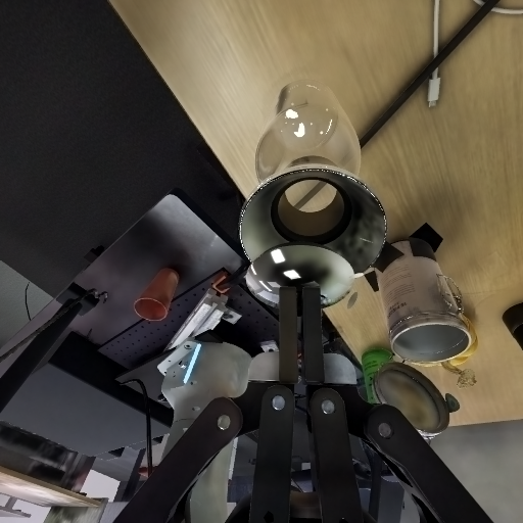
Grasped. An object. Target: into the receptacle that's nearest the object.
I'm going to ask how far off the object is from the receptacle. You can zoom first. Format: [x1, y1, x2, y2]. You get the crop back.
[140, 50, 460, 370]
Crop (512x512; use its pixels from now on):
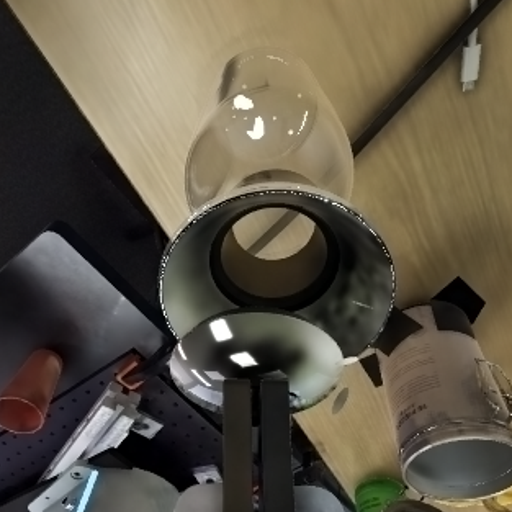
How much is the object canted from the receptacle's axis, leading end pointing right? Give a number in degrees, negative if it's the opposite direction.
-1
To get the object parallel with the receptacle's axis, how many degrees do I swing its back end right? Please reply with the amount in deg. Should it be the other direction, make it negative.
-1
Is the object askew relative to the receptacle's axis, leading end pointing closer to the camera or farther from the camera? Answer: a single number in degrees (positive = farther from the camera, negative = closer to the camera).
-9
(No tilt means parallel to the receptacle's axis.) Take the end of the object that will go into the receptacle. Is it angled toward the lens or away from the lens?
Toward the lens
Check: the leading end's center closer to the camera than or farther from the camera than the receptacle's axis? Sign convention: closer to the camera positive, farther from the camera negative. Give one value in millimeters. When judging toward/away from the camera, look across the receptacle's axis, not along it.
0.9
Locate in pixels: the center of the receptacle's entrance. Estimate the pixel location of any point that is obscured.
(271, 300)
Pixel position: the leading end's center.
(254, 354)
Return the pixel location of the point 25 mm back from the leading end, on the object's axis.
(255, 425)
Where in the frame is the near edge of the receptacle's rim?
(273, 193)
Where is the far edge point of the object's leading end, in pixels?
(255, 395)
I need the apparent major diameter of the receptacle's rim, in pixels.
227 px
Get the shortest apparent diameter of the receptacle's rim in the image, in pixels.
185 px
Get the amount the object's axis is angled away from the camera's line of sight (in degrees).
51 deg
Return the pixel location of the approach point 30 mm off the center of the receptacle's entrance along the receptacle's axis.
(272, 357)
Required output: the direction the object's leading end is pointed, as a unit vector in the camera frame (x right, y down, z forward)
[0.08, -0.75, 0.65]
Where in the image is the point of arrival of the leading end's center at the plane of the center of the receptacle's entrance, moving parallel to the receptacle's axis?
(256, 298)
